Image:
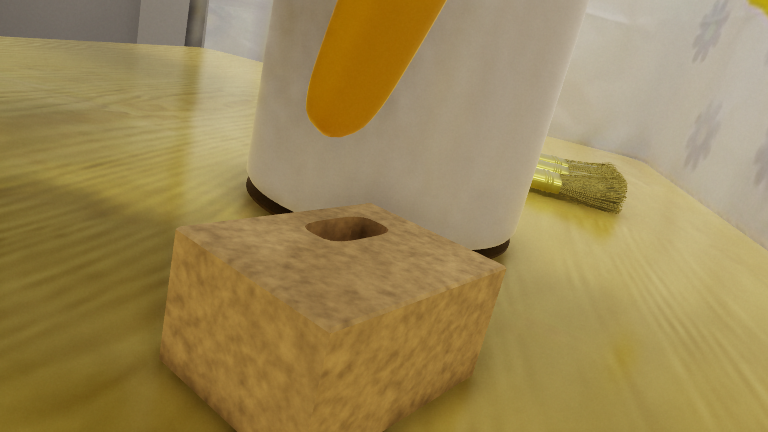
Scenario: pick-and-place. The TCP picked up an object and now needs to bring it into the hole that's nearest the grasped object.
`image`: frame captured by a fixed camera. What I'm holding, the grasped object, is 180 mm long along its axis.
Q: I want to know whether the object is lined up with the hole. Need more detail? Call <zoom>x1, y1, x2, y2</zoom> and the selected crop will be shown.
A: <zoom>120, 0, 460, 340</zoom>
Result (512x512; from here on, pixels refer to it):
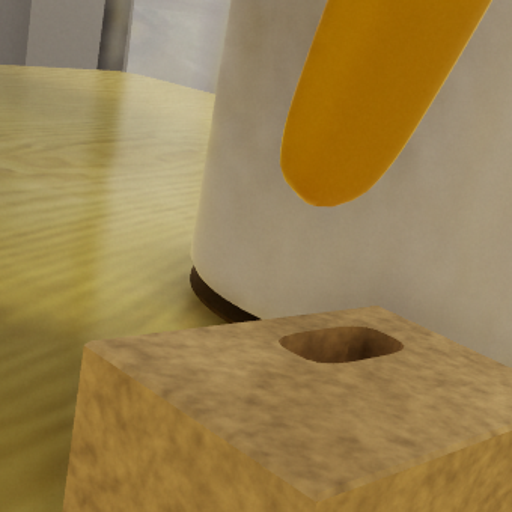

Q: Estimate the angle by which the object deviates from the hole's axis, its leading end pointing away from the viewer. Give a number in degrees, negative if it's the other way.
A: 11

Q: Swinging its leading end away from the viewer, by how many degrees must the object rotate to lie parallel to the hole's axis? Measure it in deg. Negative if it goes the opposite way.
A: -11

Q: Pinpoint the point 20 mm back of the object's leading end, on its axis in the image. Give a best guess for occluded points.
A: (381, 61)

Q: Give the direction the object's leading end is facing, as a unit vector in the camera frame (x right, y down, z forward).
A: [-0.45, 0.78, 0.43]

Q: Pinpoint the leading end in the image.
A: (315, 198)

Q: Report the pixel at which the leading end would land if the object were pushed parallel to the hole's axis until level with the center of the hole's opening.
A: (283, 357)

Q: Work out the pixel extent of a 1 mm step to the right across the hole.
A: 6.5

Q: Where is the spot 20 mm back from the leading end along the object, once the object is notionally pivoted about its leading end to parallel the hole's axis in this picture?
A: (347, 45)

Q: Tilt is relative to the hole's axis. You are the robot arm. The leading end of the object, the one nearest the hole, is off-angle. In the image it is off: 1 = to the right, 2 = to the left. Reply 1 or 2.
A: 2

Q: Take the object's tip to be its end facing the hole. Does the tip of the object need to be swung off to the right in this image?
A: Yes.

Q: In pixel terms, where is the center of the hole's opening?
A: (343, 343)

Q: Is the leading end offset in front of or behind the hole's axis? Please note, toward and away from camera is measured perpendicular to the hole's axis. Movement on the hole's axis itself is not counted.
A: in front

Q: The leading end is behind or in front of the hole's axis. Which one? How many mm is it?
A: in front, 11.3 mm
